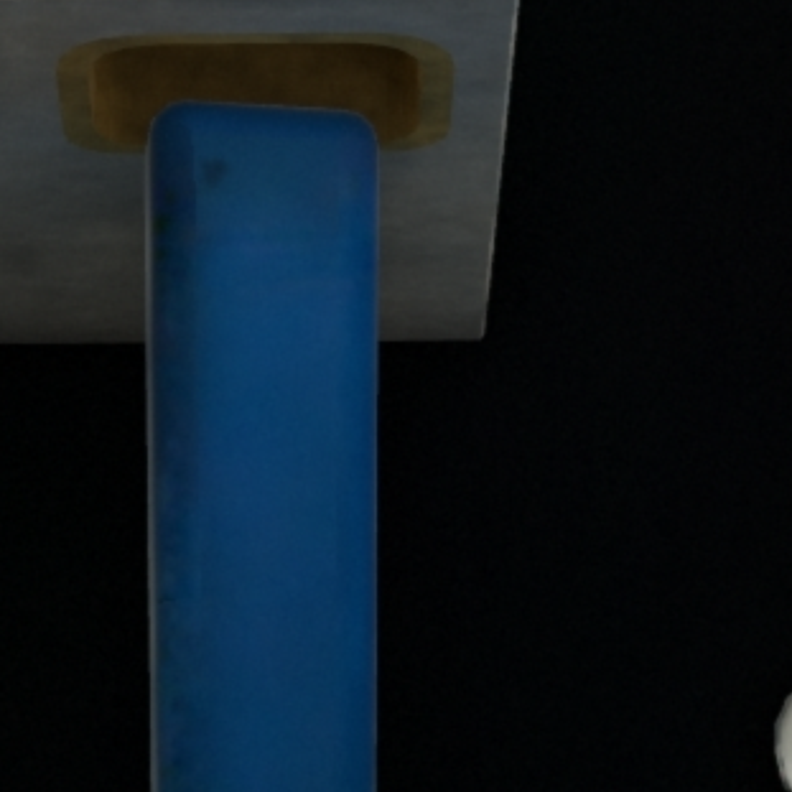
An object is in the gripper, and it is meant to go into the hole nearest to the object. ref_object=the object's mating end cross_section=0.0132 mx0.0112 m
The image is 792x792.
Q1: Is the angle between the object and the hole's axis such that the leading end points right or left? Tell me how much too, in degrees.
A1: 0°
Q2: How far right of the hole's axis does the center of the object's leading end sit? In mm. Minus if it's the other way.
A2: 0
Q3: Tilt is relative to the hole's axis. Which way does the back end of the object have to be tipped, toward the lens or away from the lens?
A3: Toward the lens
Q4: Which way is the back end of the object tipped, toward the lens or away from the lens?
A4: Away from the lens
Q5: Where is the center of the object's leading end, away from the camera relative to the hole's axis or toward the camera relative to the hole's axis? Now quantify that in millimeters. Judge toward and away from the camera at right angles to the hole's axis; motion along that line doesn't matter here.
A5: 0 mm
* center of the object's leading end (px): [259, 114]
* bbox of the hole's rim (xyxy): [87, 42, 422, 144]
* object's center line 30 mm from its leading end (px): [260, 631]
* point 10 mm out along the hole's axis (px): [256, 259]
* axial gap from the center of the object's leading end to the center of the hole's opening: 1 mm
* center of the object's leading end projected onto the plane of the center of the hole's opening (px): [259, 95]
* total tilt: 5°
